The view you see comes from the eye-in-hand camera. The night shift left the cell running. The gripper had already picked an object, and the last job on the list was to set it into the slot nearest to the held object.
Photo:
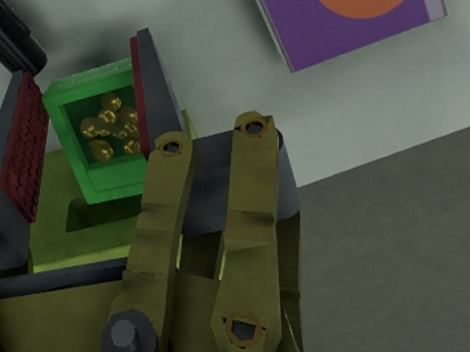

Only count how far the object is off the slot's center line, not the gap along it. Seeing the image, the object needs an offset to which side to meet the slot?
The left
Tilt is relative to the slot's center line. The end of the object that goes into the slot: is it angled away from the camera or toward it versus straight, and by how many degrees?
Toward the camera, 8°
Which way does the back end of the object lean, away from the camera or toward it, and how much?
Away from the camera, 8 degrees.
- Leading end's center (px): (136, 184)
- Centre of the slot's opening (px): (112, 204)
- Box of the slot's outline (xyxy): [65, 176, 161, 233]
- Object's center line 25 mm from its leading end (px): (116, 135)
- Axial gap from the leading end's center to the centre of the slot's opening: 2 mm
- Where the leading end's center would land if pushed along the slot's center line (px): (138, 188)
